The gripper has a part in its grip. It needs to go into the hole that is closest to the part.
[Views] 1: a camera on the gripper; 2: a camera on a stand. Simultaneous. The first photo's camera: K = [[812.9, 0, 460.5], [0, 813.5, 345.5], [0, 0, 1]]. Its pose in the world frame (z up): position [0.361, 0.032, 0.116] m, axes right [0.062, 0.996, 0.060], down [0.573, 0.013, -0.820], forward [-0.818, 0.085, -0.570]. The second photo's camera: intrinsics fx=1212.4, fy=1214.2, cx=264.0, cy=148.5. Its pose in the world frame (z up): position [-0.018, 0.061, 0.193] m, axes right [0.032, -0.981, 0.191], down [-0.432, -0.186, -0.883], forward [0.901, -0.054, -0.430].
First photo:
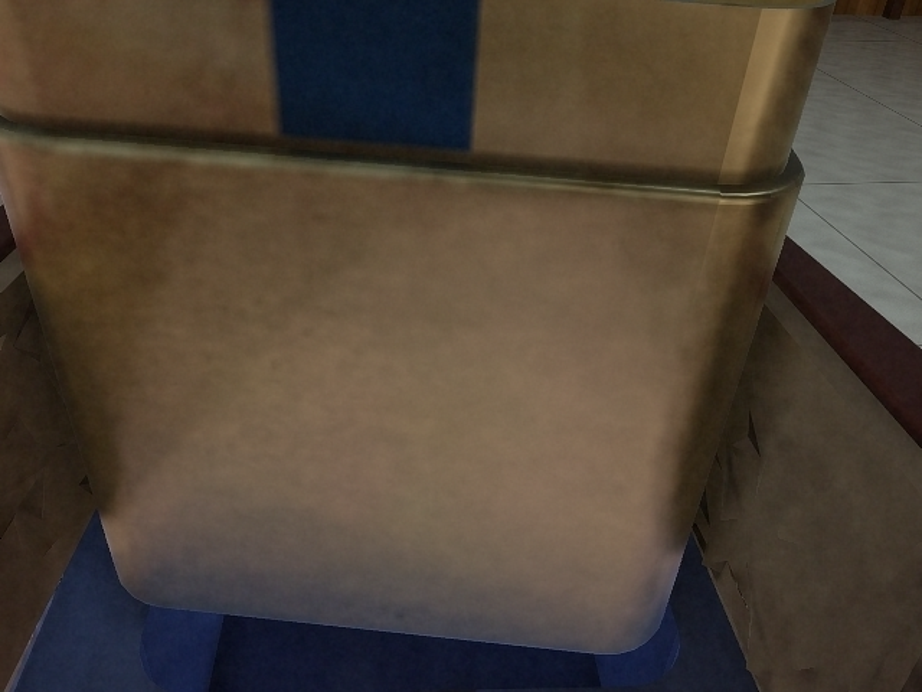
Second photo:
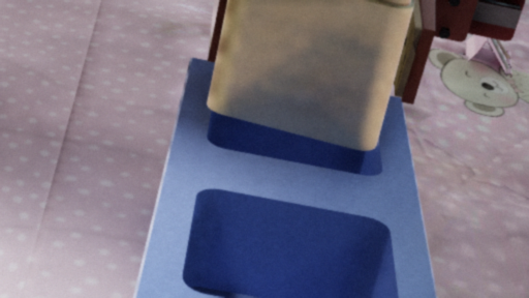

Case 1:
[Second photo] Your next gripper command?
Roll the part 8° anticlockwise, as seen from its top. Then push it straight in.
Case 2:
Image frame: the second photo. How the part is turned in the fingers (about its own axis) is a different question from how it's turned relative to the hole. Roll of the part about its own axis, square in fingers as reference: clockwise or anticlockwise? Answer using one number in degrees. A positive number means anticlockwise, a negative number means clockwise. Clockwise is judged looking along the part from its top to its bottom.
-8
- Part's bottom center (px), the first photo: (416, 439)
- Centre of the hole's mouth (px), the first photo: (413, 488)
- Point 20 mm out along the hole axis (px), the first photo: (419, 336)
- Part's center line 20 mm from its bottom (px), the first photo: (420, 274)
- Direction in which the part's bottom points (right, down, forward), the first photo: [-0.05, 0.81, 0.59]
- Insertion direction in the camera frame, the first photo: [-0.06, 0.82, 0.57]
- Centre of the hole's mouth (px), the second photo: (295, 124)
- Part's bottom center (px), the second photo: (300, 102)
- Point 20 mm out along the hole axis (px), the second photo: (310, 60)
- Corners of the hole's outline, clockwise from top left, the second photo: (217, 76), (374, 106), (383, 179), (205, 145)
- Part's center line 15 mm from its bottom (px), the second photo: (312, 53)
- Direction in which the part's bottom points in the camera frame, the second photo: [-0.20, 0.89, 0.41]
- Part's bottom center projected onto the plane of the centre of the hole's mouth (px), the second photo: (295, 124)
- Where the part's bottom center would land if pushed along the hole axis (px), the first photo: (414, 488)
